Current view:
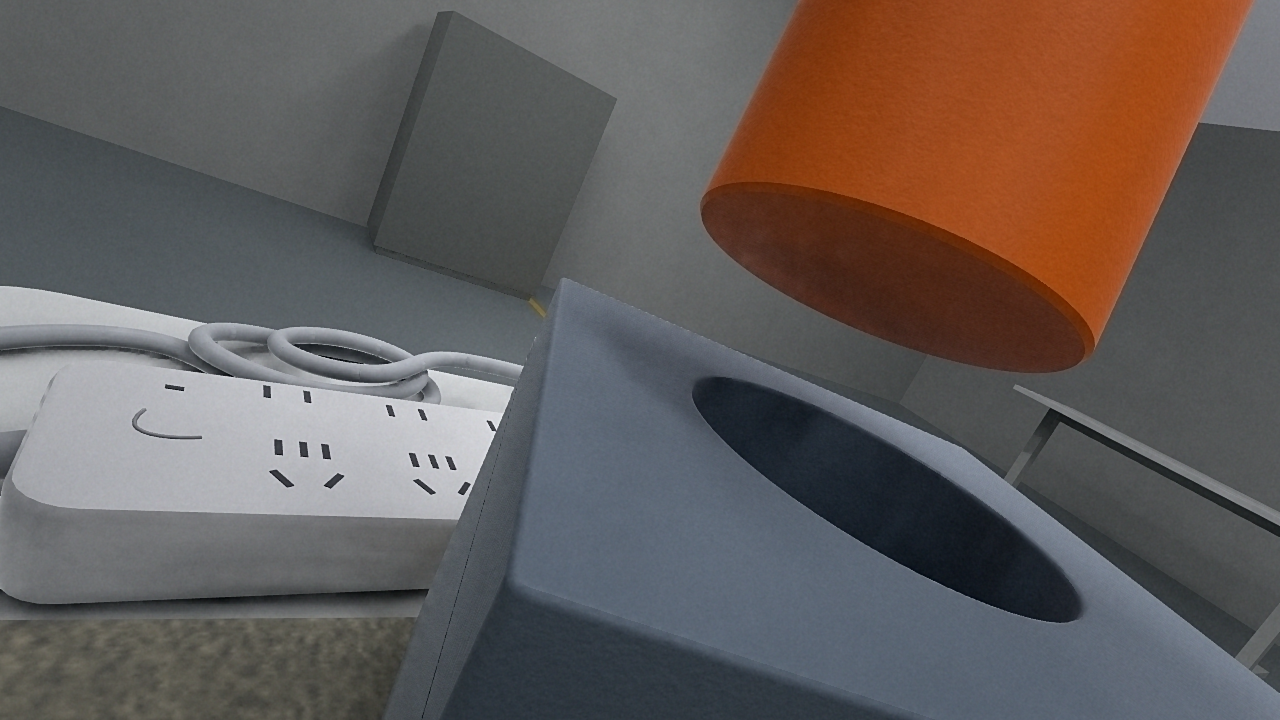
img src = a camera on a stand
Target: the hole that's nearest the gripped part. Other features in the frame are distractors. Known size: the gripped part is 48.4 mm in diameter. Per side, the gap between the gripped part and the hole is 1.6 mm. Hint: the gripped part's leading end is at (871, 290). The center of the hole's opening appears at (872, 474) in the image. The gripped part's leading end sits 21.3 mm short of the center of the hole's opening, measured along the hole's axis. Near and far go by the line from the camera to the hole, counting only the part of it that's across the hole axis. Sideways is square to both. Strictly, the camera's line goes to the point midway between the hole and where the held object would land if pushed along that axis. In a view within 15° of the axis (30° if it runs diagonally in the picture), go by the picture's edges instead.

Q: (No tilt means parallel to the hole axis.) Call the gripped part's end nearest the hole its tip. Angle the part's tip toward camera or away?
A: away
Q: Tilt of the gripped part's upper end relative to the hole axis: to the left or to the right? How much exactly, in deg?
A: Left, 4°
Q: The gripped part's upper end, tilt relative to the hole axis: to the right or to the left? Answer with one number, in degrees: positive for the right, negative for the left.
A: -4
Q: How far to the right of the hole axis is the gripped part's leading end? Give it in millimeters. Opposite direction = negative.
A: -11.2
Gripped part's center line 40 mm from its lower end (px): (1004, 11)
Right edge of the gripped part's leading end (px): (1076, 369)
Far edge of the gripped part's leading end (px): (863, 332)
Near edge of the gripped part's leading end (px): (886, 216)
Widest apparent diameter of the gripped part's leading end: 421 px
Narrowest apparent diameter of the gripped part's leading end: 117 px
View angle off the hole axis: 77°
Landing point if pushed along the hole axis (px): (792, 435)
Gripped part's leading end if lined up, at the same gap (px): (957, 331)
